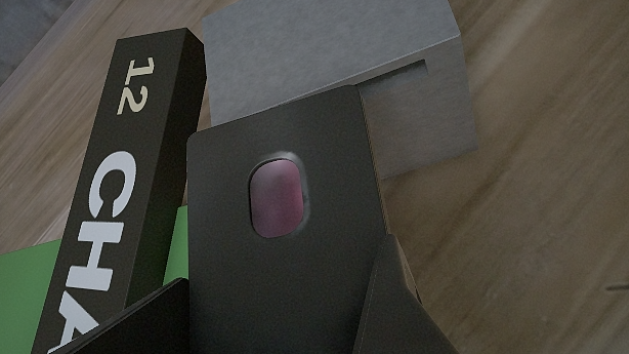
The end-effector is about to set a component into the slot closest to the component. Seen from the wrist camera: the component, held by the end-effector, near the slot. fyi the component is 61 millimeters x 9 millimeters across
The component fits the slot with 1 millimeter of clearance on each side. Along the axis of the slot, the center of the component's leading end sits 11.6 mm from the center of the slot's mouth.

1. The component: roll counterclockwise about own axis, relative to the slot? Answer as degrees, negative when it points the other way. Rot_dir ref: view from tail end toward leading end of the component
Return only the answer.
-1.0
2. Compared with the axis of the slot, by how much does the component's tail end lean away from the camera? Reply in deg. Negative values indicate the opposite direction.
0.5
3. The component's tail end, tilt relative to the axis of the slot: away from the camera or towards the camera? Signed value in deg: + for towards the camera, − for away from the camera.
-0.5
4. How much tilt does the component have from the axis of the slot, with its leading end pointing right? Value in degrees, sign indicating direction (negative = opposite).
3.1
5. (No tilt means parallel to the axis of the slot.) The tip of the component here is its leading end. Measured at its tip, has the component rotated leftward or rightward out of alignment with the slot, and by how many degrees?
Rightward, 3.1°
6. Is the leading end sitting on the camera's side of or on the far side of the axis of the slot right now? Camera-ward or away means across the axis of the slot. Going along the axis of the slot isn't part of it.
Camera's side
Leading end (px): (272, 115)
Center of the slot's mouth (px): (343, 97)
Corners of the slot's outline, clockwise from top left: (261, 119), (424, 58), (429, 74), (273, 131)
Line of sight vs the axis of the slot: 58.1°
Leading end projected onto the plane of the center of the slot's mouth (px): (267, 86)
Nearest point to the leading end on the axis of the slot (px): (349, 124)
